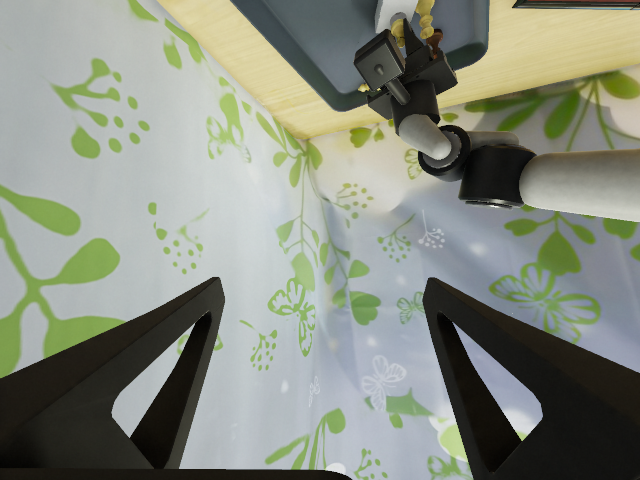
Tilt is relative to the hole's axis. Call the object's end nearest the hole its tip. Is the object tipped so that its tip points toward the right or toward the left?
Its tip points toward the left.
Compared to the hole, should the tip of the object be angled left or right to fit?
Right.
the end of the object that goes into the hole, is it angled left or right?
left
